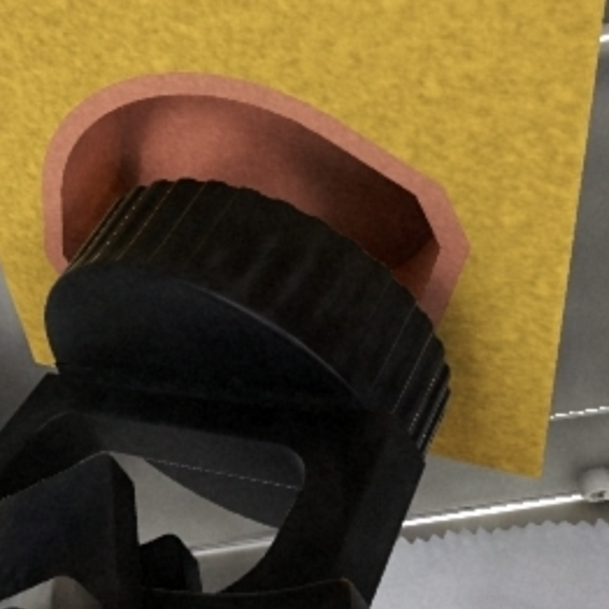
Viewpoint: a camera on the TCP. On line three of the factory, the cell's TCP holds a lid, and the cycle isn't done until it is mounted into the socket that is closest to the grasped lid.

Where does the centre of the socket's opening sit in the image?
(228, 252)
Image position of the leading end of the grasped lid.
(261, 321)
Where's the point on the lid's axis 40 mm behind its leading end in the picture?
(151, 505)
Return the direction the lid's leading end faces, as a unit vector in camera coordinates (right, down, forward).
[0.51, -0.65, 0.57]
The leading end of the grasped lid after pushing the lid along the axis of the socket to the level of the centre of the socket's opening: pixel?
(274, 293)
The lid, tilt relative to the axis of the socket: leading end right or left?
Right
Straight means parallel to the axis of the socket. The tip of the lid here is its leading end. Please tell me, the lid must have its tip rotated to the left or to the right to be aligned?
To the left.
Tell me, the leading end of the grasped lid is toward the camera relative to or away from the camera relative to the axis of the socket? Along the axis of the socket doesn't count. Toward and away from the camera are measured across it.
Away
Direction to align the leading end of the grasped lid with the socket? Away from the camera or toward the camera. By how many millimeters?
Toward, 4.8 mm
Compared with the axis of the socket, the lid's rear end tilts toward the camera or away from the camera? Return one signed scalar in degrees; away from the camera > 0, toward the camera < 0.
+7
